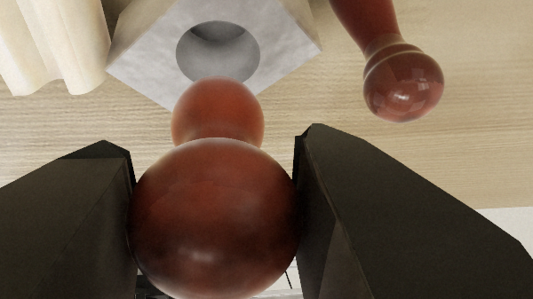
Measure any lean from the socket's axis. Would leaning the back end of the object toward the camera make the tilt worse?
Yes
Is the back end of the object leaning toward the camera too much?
Yes
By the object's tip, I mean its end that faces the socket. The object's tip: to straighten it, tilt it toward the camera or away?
Toward, by 25.9°.
